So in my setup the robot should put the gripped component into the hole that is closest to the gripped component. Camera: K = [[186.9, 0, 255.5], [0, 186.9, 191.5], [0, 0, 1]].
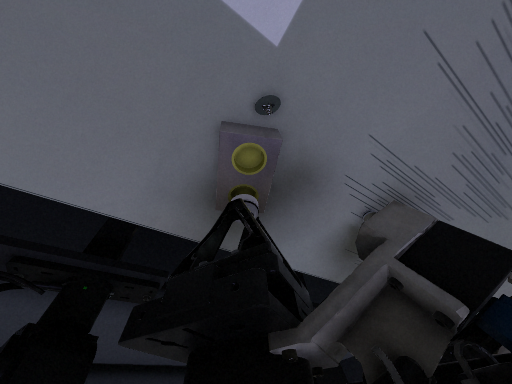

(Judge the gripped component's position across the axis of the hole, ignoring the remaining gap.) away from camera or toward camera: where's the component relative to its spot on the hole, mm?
toward camera, 6.3 mm

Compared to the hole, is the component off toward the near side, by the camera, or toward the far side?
Toward the near side, 6.3 mm.
